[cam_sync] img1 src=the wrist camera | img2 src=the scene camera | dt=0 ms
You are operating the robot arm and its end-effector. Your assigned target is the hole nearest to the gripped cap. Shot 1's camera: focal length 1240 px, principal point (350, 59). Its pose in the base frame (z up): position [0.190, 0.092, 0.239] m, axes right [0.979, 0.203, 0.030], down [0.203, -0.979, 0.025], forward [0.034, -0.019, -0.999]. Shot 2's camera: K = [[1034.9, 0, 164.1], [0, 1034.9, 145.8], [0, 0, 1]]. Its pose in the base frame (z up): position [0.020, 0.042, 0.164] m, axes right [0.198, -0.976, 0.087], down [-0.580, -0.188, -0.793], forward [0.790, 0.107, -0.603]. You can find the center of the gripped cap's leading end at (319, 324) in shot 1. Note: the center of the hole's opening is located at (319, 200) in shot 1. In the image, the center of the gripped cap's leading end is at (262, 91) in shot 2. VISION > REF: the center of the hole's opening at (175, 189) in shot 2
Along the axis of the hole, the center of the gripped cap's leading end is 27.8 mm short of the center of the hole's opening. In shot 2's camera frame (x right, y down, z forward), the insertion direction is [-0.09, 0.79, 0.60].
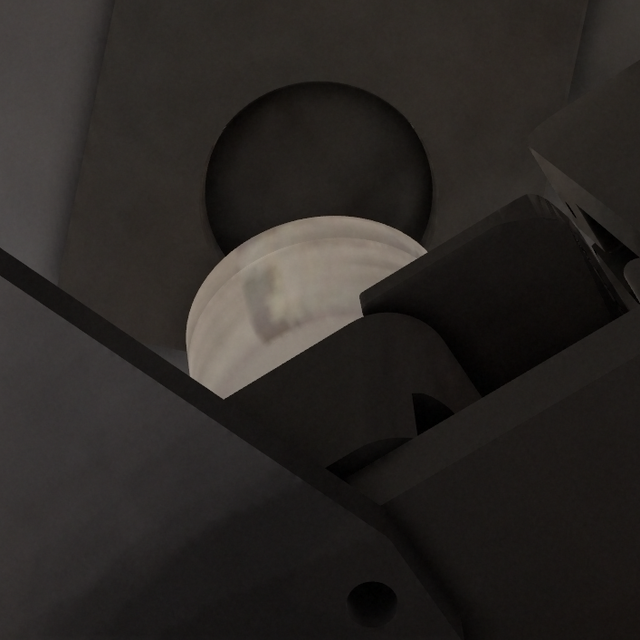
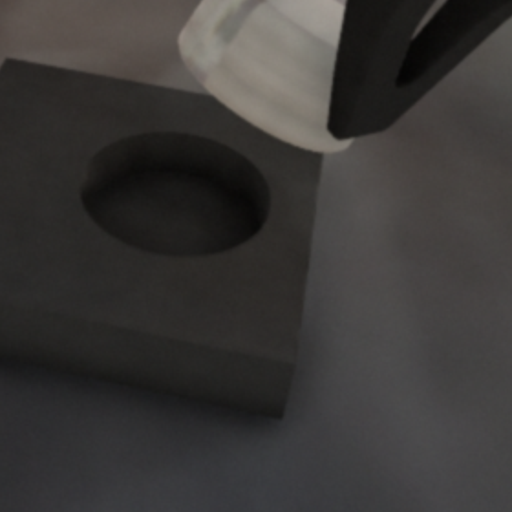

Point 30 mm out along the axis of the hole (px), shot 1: (320, 227)
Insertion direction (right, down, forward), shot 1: [-0.03, -0.03, 1.00]
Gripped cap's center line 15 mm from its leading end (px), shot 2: (301, 32)
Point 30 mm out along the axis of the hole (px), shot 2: (189, 77)
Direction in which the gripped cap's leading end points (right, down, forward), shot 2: [-0.49, 0.77, 0.41]
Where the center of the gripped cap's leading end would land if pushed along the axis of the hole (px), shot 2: (244, 194)
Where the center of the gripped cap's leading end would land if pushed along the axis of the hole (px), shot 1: (319, 287)

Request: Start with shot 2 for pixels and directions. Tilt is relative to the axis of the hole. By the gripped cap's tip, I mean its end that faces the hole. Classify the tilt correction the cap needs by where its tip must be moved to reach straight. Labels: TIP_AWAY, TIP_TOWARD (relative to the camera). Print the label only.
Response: TIP_AWAY

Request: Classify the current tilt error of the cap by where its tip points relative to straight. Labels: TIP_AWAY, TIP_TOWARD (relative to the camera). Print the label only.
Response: TIP_TOWARD

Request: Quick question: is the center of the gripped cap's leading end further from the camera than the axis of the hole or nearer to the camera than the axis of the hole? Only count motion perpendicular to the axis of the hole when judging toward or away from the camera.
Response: Further

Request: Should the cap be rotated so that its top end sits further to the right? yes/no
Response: no

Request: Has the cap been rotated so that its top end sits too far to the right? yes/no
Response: yes
